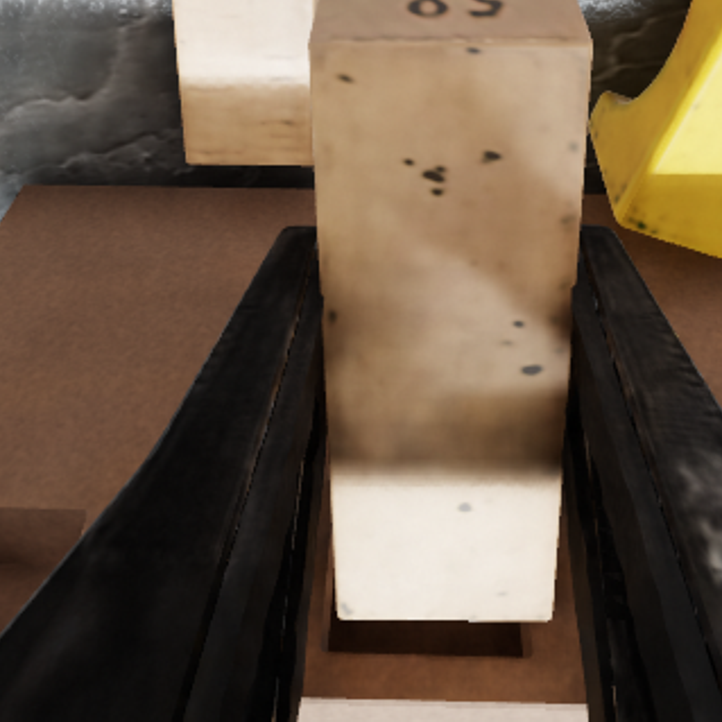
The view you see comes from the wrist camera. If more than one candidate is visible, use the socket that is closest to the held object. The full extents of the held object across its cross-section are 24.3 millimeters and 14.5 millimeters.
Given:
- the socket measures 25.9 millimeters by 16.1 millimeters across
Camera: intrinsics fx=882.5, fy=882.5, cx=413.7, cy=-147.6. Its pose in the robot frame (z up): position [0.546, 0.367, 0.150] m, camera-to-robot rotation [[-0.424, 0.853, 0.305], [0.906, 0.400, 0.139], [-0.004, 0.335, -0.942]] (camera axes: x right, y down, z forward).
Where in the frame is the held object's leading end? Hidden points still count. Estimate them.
(442, 554)

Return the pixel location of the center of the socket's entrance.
(426, 581)

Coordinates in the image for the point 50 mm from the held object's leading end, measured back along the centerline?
(445, 218)

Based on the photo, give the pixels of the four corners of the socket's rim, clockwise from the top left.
(332, 514), (520, 518), (533, 658), (319, 653)

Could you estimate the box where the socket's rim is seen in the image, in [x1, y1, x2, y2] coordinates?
[319, 514, 533, 658]

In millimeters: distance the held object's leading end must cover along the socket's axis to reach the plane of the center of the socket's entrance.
12.1 mm

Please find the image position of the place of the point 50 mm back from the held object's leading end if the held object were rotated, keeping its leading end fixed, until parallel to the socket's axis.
(452, 220)

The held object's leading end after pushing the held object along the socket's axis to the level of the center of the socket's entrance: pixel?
(440, 619)

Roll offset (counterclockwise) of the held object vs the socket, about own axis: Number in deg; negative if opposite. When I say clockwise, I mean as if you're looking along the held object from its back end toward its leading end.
+1

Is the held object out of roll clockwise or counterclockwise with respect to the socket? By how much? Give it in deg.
Counterclockwise, 1 degree

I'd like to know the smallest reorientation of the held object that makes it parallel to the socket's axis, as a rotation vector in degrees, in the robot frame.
[0, 0, -1]

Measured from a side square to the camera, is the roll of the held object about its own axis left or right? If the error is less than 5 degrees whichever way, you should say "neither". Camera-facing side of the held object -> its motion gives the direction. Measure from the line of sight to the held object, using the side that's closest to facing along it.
neither

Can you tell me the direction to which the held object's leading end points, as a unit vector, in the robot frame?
[0.90, 0.43, 0.00]

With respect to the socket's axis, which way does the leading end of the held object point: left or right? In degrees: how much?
Right, 1 degree

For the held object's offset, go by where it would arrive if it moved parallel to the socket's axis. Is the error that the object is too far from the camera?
No

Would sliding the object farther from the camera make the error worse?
No

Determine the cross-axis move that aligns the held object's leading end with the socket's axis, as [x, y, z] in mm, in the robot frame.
[0.7, -1.6, -4.2]
